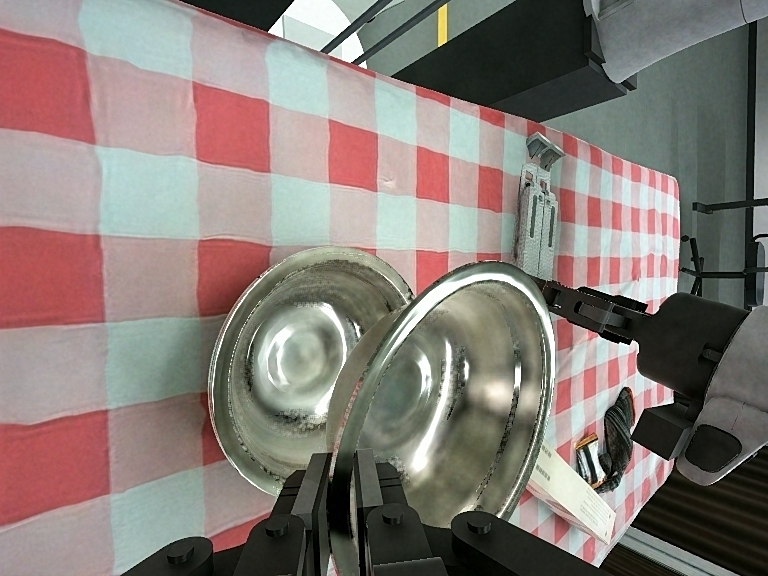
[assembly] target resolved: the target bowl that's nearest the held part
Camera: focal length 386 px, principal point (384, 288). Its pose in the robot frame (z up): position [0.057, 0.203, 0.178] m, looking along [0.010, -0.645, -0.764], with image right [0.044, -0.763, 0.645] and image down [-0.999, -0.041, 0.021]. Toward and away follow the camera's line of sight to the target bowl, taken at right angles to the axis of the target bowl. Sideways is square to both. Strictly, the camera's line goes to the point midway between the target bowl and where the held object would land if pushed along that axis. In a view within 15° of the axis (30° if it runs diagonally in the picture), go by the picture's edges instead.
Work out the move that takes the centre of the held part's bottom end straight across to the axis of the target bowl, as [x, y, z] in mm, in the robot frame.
[3.5, 5.6, 0.0]
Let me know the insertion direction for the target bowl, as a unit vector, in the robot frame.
[0.00, 0.00, -1.00]
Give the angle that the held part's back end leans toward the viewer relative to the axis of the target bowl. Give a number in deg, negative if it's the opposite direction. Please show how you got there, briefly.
Leading end at (396, 393)
30 mm back along its center line: (446, 418)
If it were straight, that would be at (445, 410)
The difference has a component of 3.7 px away from the viewer
At about 1.53 px/mm, that's 3.7 / 1.53 = 2.4 mm
Its back end leans asin(2.4 / 30) = 5° that way, so its leading end points toward the viewer
Answer: -5
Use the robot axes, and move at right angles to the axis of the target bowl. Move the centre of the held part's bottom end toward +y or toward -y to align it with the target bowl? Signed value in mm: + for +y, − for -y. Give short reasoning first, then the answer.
Move toward the bottom of the picture ≈ -1.2 mm, along [-0.94, 0.35, 0.00]
Move away from the viewer ≈ -6.5 mm, along [-0.35, -0.94, 0.00]
y: -1.2 × 0.35 + -6.5 × -0.94 = 5.7 mm
Answer: 5.7
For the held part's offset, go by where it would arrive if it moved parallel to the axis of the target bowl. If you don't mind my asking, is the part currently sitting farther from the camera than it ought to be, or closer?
farther
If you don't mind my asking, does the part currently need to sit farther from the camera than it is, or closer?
closer
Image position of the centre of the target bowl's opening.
(340, 371)
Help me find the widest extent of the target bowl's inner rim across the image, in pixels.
233
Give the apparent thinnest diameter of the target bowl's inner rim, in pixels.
184
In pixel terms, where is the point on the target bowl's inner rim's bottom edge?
(300, 488)
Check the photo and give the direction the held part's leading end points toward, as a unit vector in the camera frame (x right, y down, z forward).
[-0.66, -0.15, 0.73]
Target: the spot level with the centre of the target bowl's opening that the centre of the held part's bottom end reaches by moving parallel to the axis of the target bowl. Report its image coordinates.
(348, 377)
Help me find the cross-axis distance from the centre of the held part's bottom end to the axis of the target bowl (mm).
6.6
